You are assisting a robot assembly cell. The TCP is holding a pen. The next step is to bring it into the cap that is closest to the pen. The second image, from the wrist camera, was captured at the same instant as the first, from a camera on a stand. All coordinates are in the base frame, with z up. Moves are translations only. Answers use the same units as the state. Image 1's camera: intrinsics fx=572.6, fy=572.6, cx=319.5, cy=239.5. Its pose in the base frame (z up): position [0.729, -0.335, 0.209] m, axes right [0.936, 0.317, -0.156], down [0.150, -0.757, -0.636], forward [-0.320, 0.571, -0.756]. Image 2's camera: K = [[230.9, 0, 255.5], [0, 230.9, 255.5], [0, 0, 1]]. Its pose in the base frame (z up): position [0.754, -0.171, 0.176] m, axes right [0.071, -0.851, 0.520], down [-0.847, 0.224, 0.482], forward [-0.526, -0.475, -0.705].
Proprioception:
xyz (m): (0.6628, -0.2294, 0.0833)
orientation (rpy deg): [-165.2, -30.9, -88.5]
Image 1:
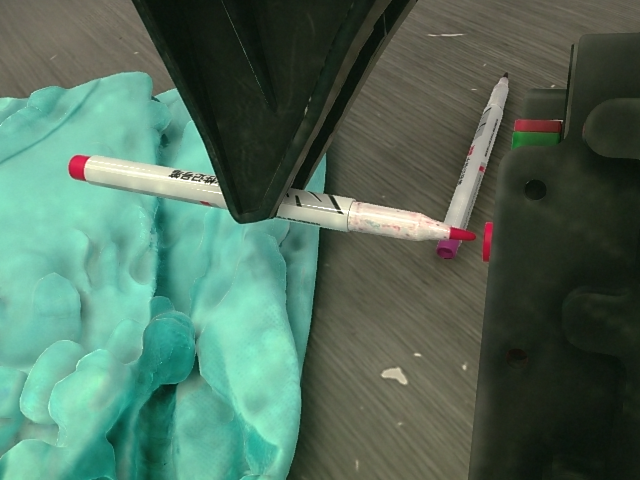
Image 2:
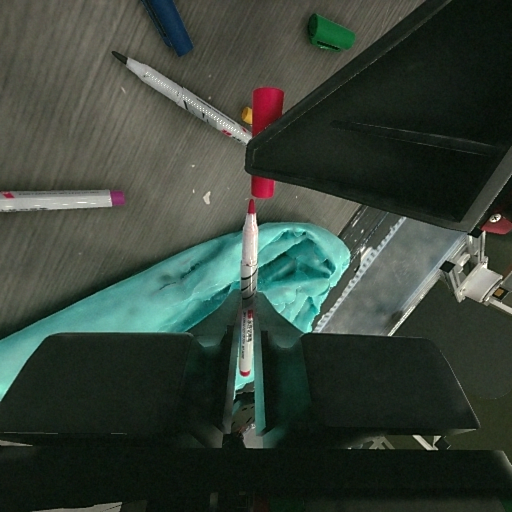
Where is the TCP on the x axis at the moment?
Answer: 0.6628
